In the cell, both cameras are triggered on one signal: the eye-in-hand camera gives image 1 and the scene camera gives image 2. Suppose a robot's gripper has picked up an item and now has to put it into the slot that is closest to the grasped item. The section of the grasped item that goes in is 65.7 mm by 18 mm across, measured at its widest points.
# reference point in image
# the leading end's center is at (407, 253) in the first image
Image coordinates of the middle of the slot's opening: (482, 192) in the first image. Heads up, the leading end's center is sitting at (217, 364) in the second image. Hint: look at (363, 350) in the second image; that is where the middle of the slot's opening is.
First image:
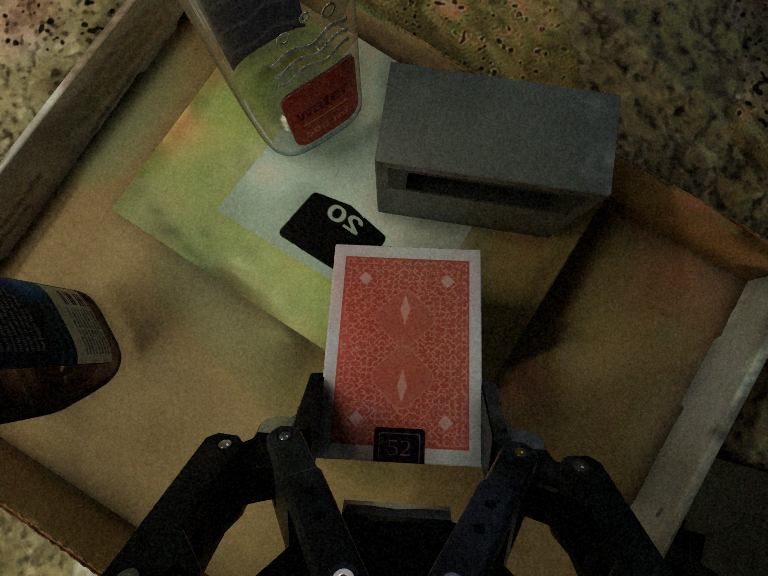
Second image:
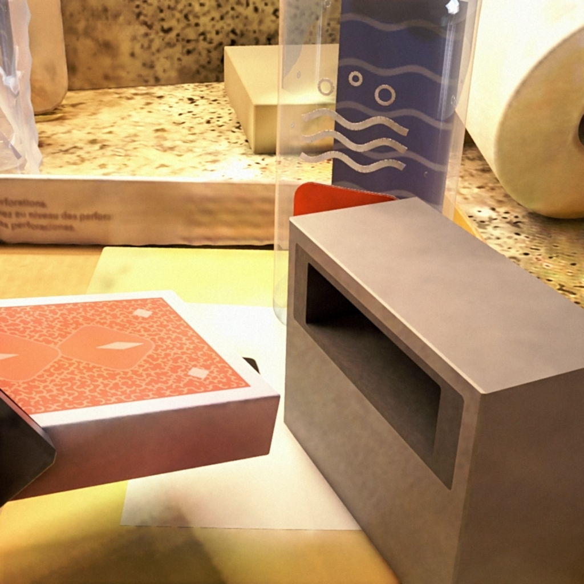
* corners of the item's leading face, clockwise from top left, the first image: (335, 243), (481, 249), (474, 263), (339, 257)
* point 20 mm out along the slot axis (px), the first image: (476, 235)
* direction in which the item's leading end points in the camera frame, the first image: [0.05, -0.95, 0.31]
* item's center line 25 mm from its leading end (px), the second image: (133, 374)
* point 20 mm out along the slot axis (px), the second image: (293, 367)
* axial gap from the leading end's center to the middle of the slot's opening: 29.7 mm
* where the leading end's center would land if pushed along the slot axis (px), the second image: (313, 343)
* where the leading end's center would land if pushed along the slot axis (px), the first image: (416, 193)
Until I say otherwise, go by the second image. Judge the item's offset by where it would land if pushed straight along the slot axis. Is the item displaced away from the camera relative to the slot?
Yes
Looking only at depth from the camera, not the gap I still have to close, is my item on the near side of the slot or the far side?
It's on the far side.
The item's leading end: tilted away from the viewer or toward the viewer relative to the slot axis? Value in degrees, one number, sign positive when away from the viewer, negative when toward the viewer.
11.0
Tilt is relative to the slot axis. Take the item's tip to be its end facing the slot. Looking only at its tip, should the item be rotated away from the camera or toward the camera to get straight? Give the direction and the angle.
Toward the camera, 11.0°
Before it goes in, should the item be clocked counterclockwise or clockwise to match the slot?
clockwise
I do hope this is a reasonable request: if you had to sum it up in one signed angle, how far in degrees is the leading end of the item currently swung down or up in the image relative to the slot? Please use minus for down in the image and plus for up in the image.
-5.1°
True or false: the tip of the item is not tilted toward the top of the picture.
True
